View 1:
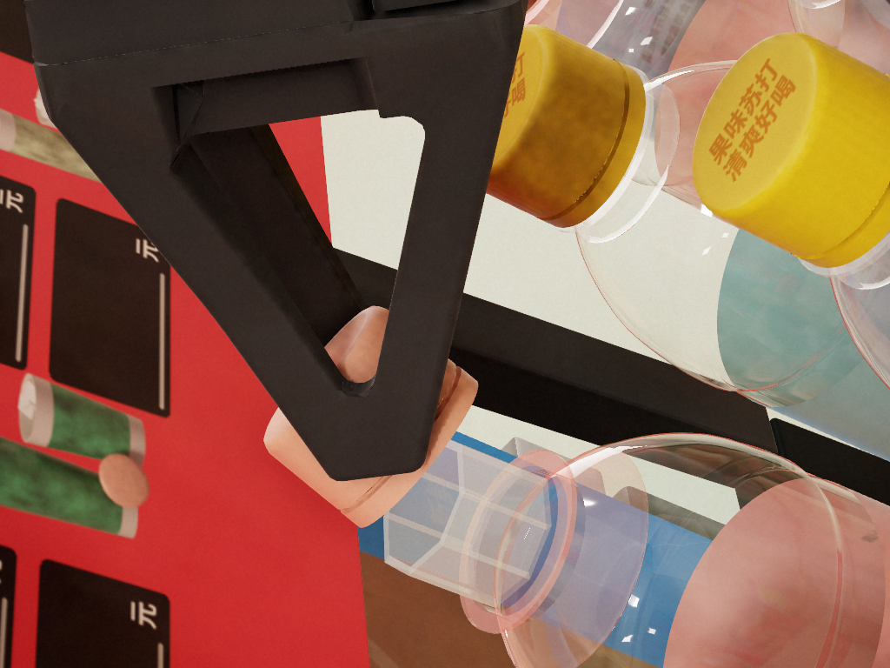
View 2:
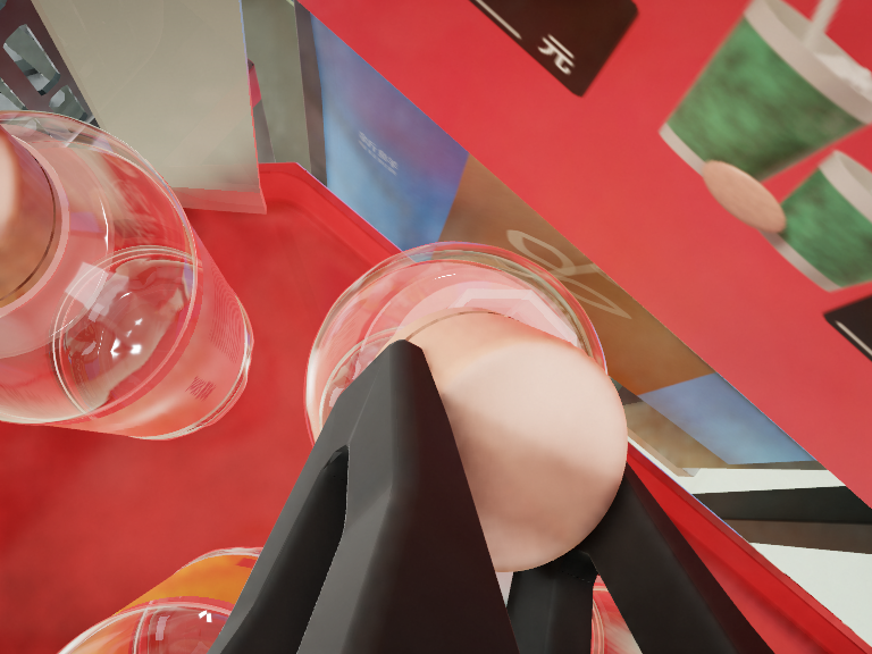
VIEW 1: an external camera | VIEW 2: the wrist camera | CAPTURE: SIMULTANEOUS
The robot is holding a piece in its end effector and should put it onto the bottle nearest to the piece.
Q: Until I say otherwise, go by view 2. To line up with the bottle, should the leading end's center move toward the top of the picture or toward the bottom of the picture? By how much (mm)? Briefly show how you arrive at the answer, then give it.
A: Leading end at [459, 415], bottle at [499, 366]
Gap along the axis ≈ 8.0 mm
Pushed straight on, it lands at [453, 418]
Its miss has a component of 52.1 px toward the bottom of the picture
Scale that way ≈ 7.0 px/mm
Offset = 52.1 / 7.0 = 7.4 mm
=> up, 7.4 mm

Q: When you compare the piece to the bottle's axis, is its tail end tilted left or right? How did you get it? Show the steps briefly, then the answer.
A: Leading end at [459, 415]
20 mm back along its center line: [524, 458]
If it were straight, that would be at [479, 407]
The difference has a component of 46.9 px right
At about 8.55 px/mm, that's 46.9 / 8.55 = 5.5 mm
Its tail end leans asin(5.5 / 20) = 16° that way, so its leading end points left
=> right

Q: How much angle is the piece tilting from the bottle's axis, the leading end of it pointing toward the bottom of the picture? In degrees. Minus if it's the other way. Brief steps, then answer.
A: Leading end at [459, 415]
20 mm back along its center line: [524, 458]
If it were straight, that would be at [479, 407]
The difference has a component of 50.0 px toward the bottom of the picture
At about 8.69 px/mm, that's 50.0 / 8.69 = 5.8 mm
Its tail end leans asin(5.8 / 20) = 17° that way, so its leading end points toward the top of the picture
=> -17

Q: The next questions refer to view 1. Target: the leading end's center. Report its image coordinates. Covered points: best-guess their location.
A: [417, 453]

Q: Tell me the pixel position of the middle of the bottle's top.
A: [422, 504]

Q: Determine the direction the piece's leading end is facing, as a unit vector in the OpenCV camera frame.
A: [0.76, 0.63, 0.17]

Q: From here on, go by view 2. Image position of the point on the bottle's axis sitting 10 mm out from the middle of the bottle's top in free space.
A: [511, 359]

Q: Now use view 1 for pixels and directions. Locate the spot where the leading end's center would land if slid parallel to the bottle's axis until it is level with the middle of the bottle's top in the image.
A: [458, 469]

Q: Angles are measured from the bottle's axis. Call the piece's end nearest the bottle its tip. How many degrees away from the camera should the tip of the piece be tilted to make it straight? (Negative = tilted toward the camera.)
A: 16°
